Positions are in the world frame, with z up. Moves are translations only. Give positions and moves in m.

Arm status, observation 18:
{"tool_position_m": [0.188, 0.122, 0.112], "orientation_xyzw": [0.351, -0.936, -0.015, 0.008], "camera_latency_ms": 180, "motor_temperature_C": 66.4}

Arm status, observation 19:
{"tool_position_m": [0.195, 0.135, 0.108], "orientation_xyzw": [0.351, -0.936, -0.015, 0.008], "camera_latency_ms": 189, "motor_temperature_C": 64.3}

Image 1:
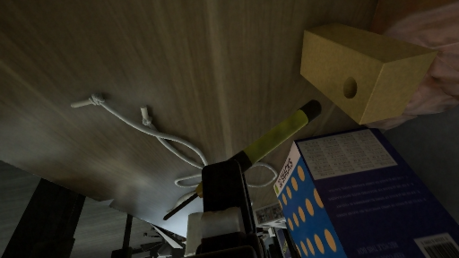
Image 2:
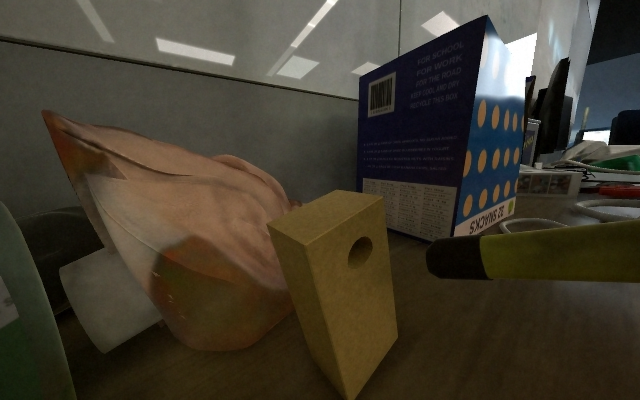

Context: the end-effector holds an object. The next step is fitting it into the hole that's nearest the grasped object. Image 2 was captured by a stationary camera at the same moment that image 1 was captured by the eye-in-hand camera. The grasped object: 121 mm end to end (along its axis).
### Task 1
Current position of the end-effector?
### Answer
[0.195, 0.135, 0.108]
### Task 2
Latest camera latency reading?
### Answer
189 ms
